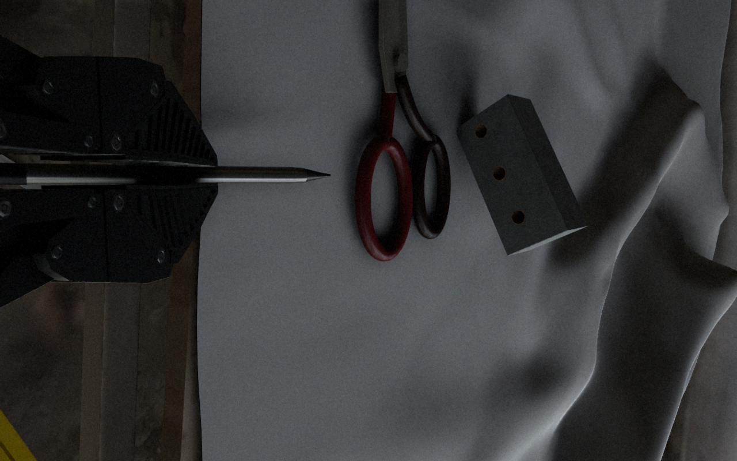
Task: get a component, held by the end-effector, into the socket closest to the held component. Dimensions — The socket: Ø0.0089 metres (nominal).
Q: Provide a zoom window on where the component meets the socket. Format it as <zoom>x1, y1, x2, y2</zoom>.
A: <zoom>250, 0, 550, 300</zoom>
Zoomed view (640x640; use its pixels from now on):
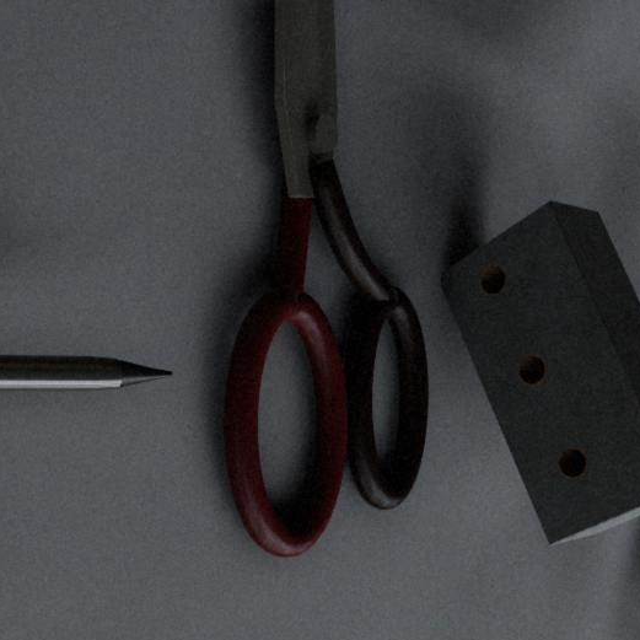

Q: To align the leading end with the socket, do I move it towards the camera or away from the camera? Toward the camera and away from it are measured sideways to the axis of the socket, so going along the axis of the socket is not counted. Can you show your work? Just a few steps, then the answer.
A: Leading end at (172,374), socket at (532,369)
Gap along the axis ≈ 156.7 mm
Pushed straight in, it lands at (522,370)
Its miss has a component of 9.6 px away from the camera
Scale that way ≈ 2.8 px/mm
Offset = 9.6 / 2.8 = 3.4 mm
Final answer: towards

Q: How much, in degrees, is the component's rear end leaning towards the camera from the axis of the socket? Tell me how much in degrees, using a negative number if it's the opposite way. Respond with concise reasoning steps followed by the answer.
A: If it were straight, the component would be seen about 46° from end-on
It's seen about 60° from end-on
Its rear end leans 60 - 46 = 14° away from the camera, so its leading end points towards the camera
Final answer: -14

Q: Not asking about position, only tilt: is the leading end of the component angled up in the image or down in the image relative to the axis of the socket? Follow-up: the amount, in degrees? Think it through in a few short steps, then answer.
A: Leading end at (172,374)
30 mm back along its center line: (45,373)
If it were straight, that would be at (63,375)
The difference has a component of 1.8 px up in the image
At about 4.98 px/mm, that's 1.8 / 4.98 = 0.4 mm
Its rear end leans asin(0.4 / 30) = 1° that way, so its leading end points down in the image
Final answer: down, 1 deg
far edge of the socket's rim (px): (519,370)
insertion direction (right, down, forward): [0.67, -0.09, 0.74]
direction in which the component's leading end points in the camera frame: [0.83, -0.06, 0.56]
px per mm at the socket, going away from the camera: 2.8
